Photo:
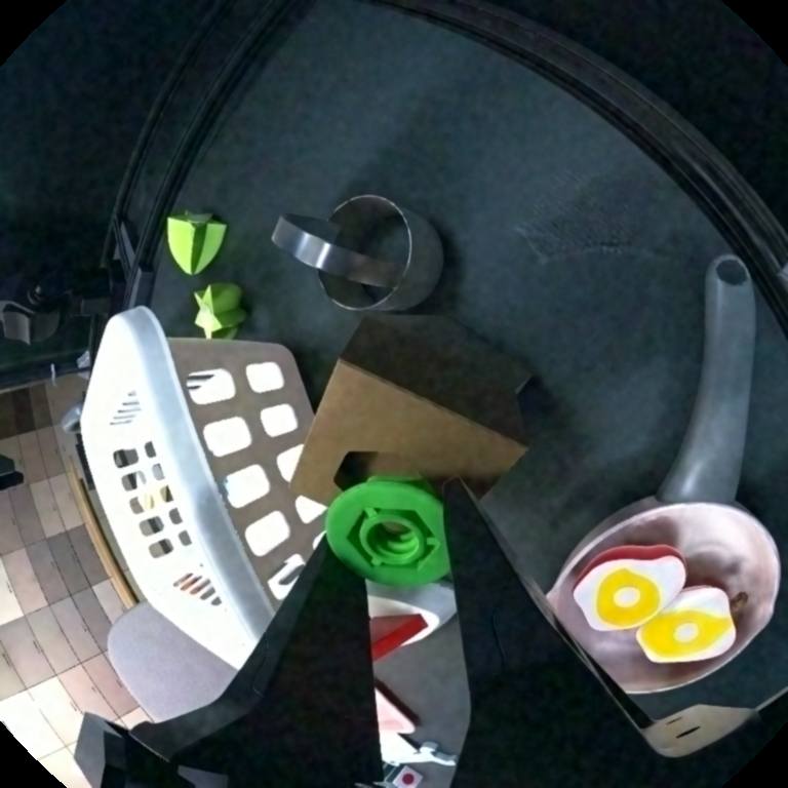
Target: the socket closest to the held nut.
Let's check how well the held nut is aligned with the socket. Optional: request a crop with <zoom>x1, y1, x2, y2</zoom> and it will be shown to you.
<zoom>320, 380, 550, 610</zoom>
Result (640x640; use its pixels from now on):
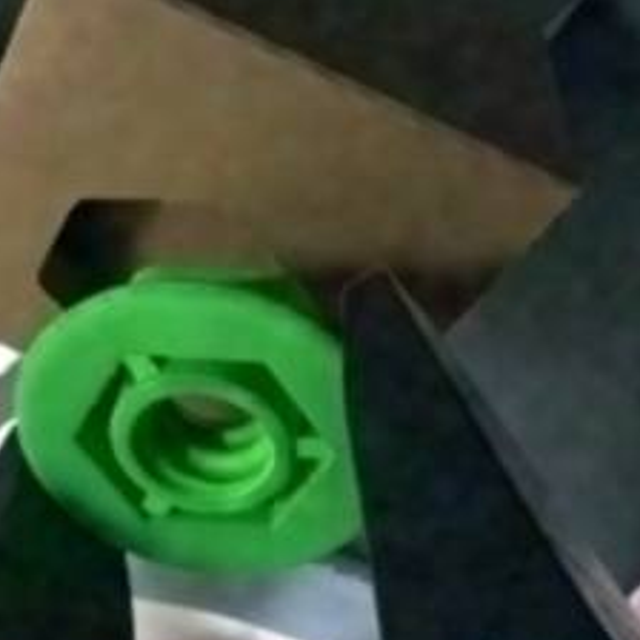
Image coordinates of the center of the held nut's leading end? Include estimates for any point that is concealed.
(223, 370)
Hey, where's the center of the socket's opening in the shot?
(165, 288)
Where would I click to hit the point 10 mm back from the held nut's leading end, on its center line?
(205, 435)
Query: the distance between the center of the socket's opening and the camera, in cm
10.5 cm
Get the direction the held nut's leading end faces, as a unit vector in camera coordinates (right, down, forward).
[0.17, -0.31, 0.94]
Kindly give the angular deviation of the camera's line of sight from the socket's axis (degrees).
49°
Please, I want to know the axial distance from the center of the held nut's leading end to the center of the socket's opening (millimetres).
10 mm
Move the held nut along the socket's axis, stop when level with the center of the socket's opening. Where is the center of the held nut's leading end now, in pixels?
(235, 293)
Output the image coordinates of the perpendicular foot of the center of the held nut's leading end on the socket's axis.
(147, 363)
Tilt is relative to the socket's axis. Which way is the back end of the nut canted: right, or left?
It's canted left.
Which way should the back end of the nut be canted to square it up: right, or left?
It should be canted right.
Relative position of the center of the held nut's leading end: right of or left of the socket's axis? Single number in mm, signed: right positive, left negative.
+7
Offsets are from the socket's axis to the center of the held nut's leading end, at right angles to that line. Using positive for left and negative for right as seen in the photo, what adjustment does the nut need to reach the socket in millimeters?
+7 mm
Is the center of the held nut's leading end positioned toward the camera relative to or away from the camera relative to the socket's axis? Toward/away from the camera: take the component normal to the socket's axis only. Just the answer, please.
Toward
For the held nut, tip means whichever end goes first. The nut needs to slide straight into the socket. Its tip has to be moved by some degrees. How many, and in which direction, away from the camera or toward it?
14 degrees, toward the camera.
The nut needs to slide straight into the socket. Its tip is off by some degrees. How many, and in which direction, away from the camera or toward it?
14 degrees, away from the camera.
